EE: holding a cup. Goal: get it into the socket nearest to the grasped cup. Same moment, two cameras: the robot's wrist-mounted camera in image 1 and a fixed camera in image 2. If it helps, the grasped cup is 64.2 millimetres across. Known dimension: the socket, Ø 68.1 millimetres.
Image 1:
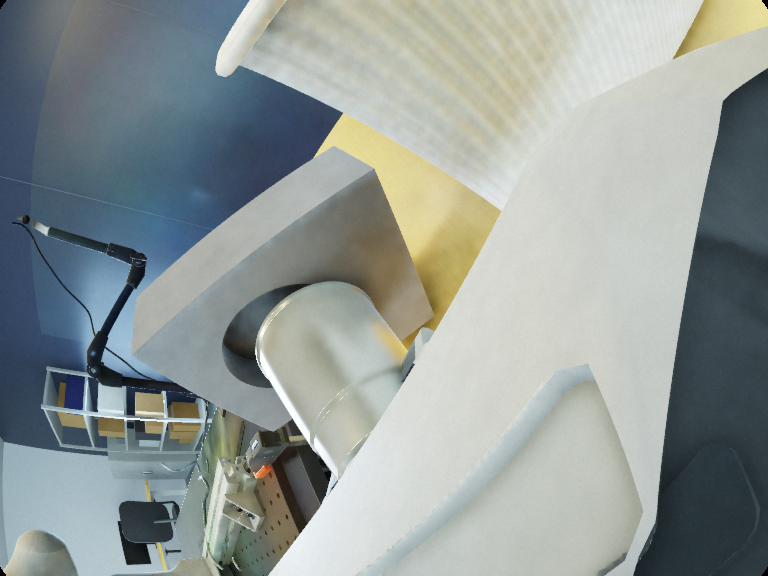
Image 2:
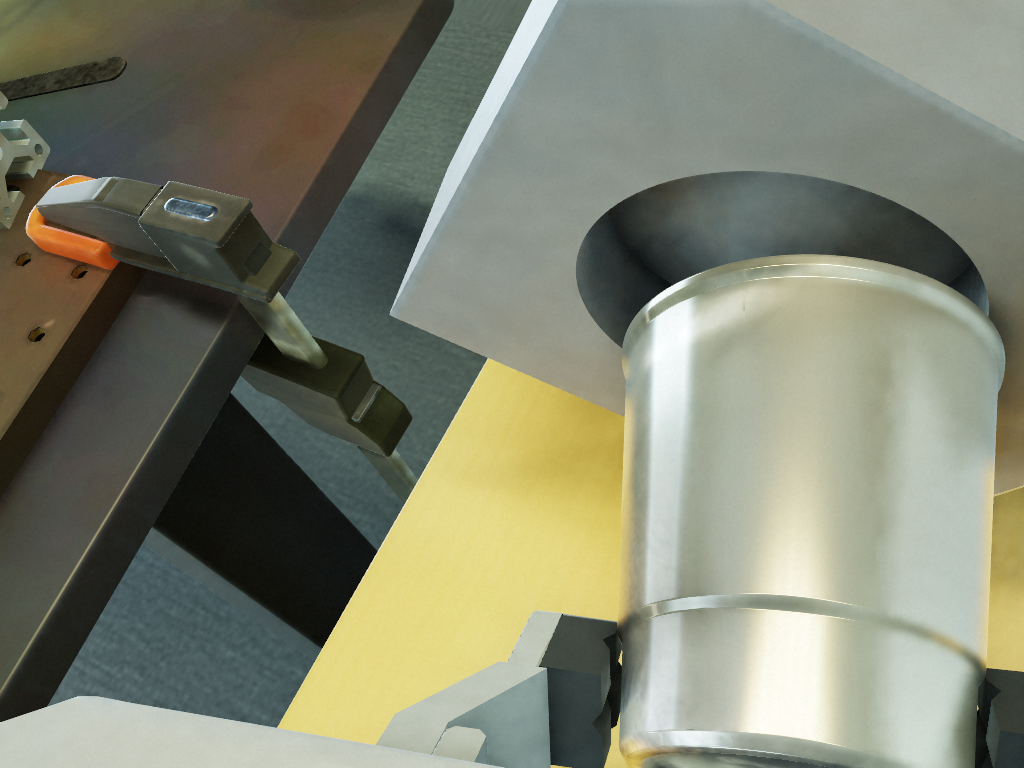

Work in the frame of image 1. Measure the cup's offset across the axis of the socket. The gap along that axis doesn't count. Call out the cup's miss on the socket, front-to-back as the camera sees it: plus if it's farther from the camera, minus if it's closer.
+3.0 mm
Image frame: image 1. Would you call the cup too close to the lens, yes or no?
No
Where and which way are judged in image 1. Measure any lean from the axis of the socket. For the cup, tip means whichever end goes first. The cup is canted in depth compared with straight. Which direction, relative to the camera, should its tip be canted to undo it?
Toward the camera
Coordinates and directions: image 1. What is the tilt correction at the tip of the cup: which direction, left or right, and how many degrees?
Right, 3°
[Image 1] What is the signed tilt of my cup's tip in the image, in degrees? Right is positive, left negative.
-3°
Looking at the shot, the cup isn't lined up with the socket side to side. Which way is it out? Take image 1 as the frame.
Right
